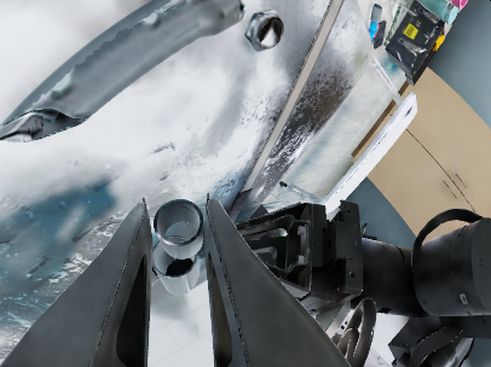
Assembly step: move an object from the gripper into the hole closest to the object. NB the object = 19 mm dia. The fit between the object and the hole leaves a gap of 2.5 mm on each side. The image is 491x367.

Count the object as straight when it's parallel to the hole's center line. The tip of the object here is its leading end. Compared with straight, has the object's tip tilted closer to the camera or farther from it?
Farther from the camera.

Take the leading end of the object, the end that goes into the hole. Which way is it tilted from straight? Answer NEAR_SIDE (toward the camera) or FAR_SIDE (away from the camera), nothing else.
FAR_SIDE

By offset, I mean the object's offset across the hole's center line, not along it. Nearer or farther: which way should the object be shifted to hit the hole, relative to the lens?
Farther

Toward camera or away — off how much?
6.7 mm toward the camera.

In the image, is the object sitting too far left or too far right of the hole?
Right

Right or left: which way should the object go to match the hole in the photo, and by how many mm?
Left, 6.4 mm
